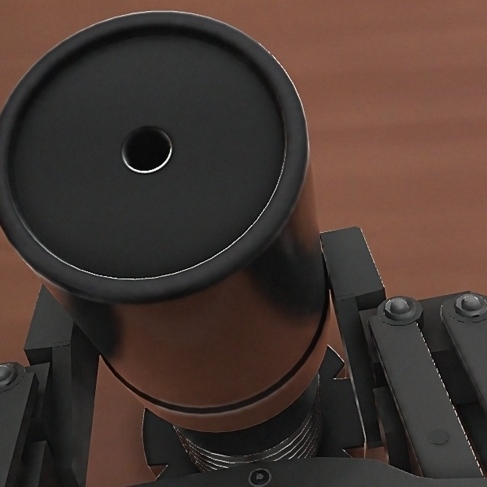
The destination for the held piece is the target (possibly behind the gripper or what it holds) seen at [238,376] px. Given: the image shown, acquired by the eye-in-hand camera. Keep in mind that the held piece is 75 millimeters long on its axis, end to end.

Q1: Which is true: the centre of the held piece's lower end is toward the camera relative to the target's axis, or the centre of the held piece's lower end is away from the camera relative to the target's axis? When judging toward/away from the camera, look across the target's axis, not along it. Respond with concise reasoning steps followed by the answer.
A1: Bottom at (218, 318), target at (238, 376)
Gap along the axis ≈ 31.9 mm
Pushed straight on, it lands at (237, 379)
Its miss has a component of 3.0 px toward the camera
Scale that way ≈ 4.28 px/mm
Offset = 3.0 / 4.28 = 0.7 mm
=> Toward

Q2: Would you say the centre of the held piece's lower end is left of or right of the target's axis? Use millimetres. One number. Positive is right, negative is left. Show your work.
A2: Bottom at (218, 318), target at (238, 376)
Gap along the axis ≈ 31.9 mm
Pushed straight on, it lands at (237, 379)
Its miss has a component of 1.9 px left
Scale that way ≈ 4.5 px/mm
Offset = 1.9 / 4.5 = 0.4 mm
=> -0.4

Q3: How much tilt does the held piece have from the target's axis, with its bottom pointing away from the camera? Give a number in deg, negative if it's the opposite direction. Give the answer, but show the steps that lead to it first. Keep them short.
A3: Bottom at (218, 318)
50 mm back along its center line: (176, 220)
If it were straight, that would be at (174, 175)
The difference has a component of 40.8 px toward the camera
At about 5.61 px/mm, that's 40.8 / 5.61 = 7.3 mm
Its top leans asin(7.3 / 50) = 8° that way, so its bottom points away from the camera
=> 8
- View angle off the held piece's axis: 18°
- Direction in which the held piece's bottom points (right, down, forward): [0.13, 0.45, 0.88]
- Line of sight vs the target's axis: 22°
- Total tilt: 9°
